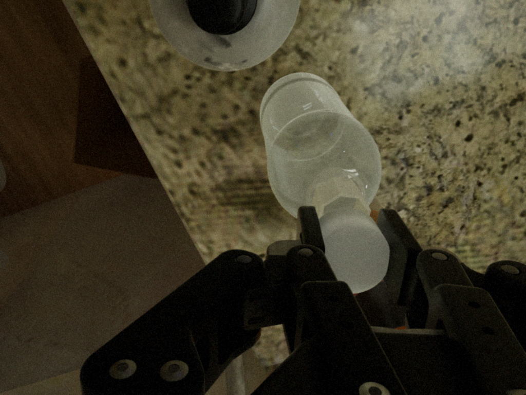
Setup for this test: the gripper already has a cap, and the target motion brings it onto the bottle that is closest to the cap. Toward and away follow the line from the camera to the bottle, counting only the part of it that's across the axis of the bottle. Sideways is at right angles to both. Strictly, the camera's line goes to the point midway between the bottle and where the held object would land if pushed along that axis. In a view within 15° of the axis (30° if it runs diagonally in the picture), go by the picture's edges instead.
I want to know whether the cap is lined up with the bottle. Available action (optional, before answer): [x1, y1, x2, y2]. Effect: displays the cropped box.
[280, 180, 410, 310]
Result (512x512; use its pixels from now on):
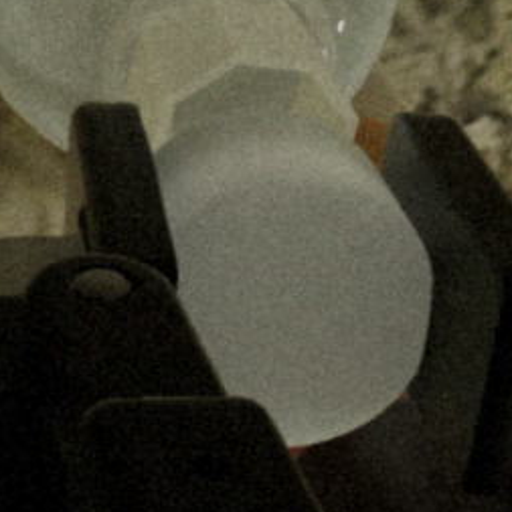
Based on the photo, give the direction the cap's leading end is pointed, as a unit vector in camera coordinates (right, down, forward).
[0.02, -0.30, 0.96]
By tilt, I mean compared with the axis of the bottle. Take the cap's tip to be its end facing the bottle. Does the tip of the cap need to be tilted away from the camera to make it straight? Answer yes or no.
no
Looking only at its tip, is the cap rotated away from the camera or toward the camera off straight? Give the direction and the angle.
Away from the camera, 12°
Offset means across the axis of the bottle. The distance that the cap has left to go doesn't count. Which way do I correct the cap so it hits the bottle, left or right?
right
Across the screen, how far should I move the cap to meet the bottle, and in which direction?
3.7 mm to the right
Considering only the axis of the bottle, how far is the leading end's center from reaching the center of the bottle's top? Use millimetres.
12.6 mm
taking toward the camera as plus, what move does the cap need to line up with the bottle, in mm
+2.4 mm
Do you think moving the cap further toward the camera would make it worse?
No
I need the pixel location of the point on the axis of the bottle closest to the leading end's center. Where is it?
[280, 209]
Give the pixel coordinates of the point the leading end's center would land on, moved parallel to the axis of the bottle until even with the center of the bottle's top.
[227, 174]
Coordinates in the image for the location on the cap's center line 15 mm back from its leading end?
[280, 302]
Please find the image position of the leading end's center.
[253, 239]
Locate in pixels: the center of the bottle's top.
[252, 145]
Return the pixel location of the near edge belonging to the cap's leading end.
[202, 119]
